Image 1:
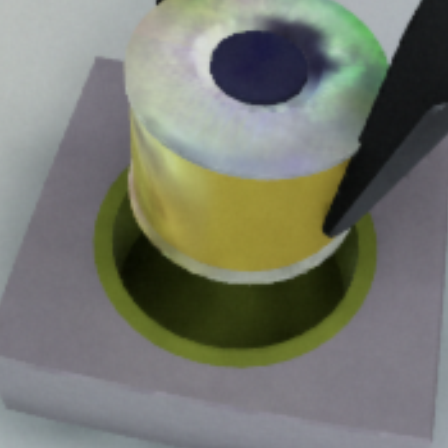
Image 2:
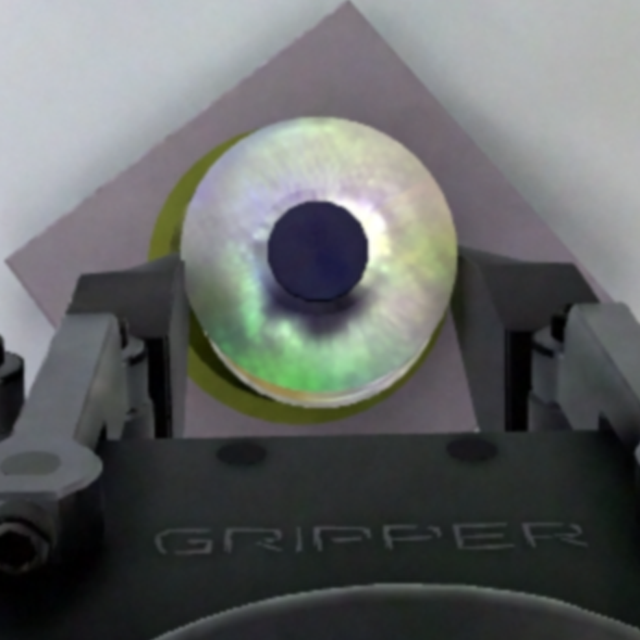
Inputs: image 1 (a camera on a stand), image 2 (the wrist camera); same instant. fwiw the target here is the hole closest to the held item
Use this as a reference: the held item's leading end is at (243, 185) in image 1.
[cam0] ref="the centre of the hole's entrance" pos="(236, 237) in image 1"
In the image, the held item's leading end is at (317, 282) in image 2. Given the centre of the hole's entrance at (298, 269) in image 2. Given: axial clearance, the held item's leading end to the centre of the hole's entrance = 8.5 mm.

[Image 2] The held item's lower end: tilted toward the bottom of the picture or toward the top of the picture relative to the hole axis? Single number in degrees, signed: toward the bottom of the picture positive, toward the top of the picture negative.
-1.3
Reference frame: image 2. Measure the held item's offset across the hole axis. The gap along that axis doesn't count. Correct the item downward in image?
No
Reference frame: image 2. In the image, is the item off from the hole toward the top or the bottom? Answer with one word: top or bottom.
bottom
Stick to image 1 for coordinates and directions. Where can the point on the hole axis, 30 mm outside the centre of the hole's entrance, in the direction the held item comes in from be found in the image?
(246, 121)
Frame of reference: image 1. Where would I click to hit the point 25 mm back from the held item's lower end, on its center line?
(257, 80)
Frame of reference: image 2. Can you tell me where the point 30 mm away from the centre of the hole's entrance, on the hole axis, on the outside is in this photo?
(297, 229)
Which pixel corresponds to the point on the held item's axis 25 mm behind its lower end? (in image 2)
(317, 254)
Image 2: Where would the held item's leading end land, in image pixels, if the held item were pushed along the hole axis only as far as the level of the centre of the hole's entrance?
(317, 292)
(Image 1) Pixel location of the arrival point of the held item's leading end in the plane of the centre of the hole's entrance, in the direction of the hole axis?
(241, 215)
